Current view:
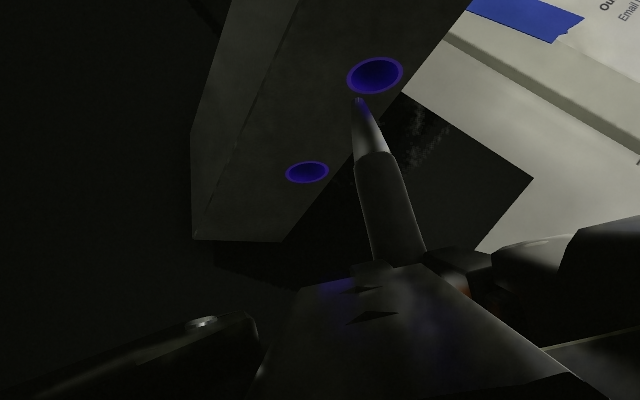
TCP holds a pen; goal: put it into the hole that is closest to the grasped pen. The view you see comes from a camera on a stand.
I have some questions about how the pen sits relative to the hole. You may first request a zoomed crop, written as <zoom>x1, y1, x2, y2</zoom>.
<zoom>250, 20, 490, 260</zoom>
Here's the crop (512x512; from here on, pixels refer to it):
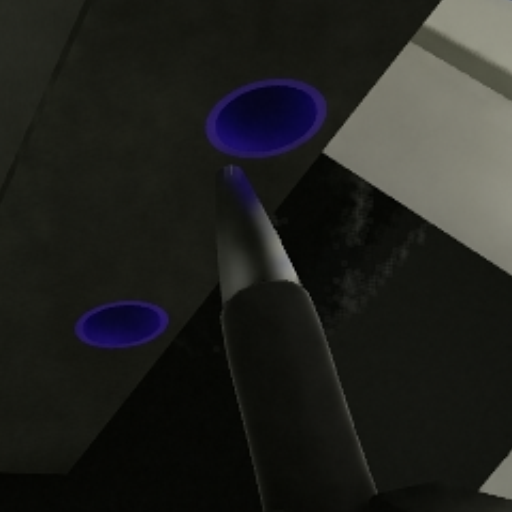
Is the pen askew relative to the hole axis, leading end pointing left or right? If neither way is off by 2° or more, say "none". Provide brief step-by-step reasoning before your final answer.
Leading end at (228, 175)
30 mm back along its center line: (288, 390)
If it were straight, that would be at (271, 404)
The difference has a component of 19.5 px right
At about 9.55 px/mm, that's 19.5 / 9.55 = 2.0 mm
Its tail end leans asin(2.0 / 30) = 4° that way, so its leading end points left
=> Left
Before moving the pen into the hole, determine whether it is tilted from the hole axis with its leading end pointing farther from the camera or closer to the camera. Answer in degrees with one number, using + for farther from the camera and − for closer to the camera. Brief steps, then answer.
If it were straight, the pen would be seen about 55° from end-on
It's seen about 50° from end-on
Its tail end leans 55 - 50 = 5° closer to the camera, so its leading end points farther from the camera
=> 5
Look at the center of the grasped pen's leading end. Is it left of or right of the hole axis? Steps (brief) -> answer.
Leading end at (228, 175), hole at (266, 120)
Gap along the axis ≈ 6.6 mm
Pushed straight in, it lands at (220, 130)
Its miss has a component of 46.9 px left
Scale that way ≈ 8.42 px/mm
Offset = 46.9 / 8.42 = 5.6 mm
=> Left
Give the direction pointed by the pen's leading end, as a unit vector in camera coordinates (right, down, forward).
[-0.17, -0.84, 0.51]
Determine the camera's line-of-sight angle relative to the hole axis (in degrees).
53°
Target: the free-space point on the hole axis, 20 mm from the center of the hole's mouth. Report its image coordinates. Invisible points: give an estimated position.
(295, 261)
